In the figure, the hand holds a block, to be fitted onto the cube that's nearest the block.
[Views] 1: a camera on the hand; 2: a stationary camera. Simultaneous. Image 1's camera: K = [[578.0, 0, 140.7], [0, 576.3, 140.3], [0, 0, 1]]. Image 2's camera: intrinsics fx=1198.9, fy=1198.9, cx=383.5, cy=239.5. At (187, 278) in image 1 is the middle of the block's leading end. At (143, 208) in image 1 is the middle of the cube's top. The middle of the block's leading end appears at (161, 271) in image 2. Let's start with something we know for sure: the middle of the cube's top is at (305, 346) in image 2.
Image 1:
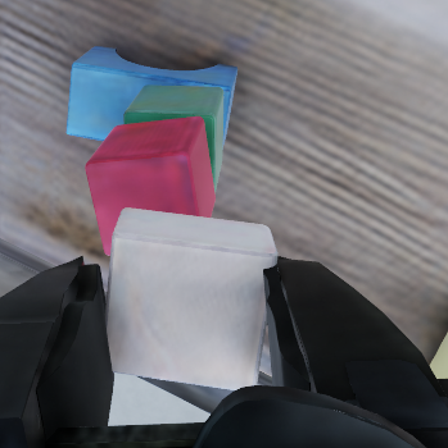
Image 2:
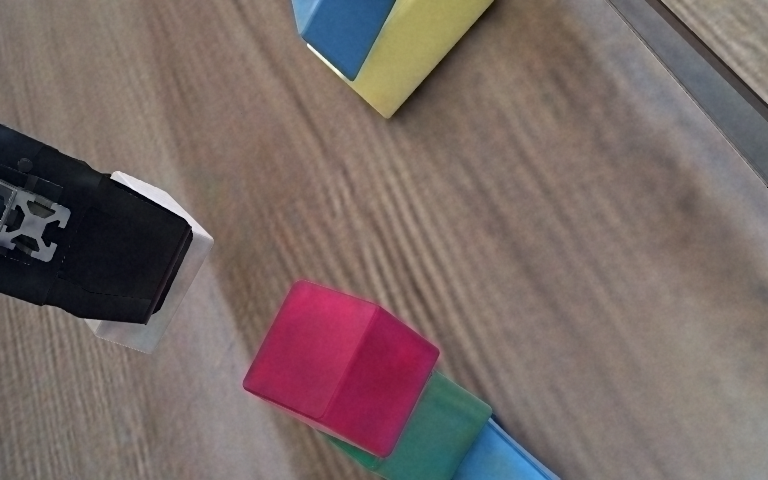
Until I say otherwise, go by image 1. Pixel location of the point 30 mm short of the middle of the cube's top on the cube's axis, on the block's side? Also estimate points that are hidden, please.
(114, 270)

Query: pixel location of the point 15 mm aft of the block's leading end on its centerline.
(185, 315)

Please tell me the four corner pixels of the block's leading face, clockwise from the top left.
(122, 205), (269, 223), (250, 350), (110, 330)

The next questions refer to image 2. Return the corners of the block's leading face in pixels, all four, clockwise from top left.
(167, 191), (217, 240), (154, 357), (109, 298)

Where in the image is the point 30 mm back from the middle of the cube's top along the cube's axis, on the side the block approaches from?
(222, 296)

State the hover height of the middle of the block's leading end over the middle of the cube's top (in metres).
0.0344 m

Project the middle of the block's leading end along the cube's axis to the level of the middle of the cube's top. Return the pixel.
(258, 327)

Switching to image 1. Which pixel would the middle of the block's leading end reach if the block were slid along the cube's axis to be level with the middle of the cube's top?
(207, 203)

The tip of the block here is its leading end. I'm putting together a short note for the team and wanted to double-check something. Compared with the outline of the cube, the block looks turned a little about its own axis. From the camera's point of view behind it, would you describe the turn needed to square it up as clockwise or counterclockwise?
Counterclockwise

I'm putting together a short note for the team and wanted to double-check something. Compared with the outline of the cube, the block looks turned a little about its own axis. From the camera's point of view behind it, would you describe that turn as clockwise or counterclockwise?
Clockwise

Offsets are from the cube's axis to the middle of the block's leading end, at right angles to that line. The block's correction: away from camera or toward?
Away from the camera.

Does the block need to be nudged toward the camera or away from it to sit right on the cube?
Away from it

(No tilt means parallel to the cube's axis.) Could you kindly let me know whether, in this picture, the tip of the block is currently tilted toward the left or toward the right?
The tip is tilted toward the left.

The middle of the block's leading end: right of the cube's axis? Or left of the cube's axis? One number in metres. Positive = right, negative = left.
0.0156

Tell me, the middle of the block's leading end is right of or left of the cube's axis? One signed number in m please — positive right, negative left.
0.0156

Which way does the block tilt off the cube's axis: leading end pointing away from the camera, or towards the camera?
away

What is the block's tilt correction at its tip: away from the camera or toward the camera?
The tip needs 11° toward the camera.
